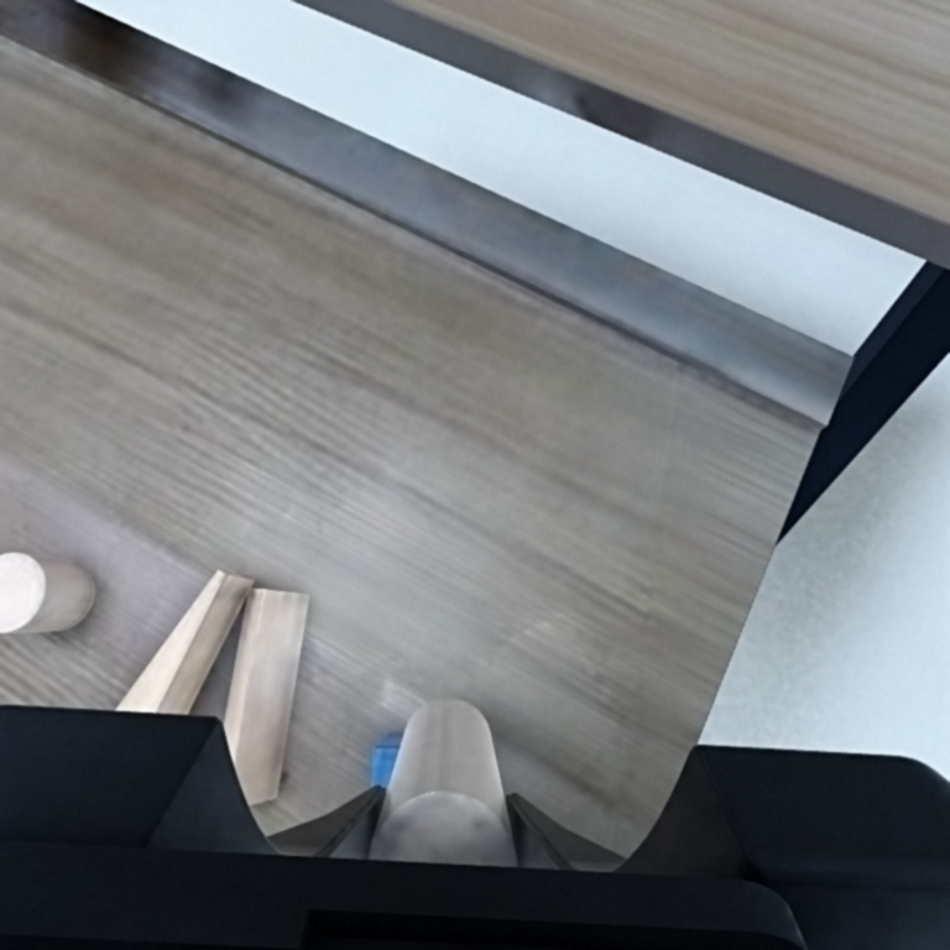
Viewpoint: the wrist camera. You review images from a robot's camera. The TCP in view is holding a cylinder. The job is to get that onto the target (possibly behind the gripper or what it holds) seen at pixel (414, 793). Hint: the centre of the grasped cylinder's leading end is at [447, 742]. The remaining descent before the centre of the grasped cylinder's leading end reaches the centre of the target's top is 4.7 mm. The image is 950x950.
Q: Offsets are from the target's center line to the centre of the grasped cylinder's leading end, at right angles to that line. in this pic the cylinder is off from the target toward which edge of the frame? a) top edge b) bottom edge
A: a

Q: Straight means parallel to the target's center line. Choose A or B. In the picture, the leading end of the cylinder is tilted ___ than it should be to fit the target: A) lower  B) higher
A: B

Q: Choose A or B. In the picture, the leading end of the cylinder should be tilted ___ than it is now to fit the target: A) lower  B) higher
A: A

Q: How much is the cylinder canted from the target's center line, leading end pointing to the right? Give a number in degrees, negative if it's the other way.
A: -3.9

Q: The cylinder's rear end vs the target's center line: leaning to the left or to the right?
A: Right
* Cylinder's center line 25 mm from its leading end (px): [446, 766]
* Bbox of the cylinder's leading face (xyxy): [403, 697, 491, 789]
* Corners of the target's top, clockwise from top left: [371, 746], [458, 746], [458, 841], [369, 841]
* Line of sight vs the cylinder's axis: 14.9 deg
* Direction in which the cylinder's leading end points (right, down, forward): [-0.03, 0.14, 0.99]
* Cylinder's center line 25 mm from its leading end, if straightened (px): [440, 758]
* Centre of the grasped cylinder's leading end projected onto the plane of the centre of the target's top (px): [448, 740]
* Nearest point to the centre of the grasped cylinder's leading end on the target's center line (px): [412, 797]
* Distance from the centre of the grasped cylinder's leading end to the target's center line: 19.9 mm
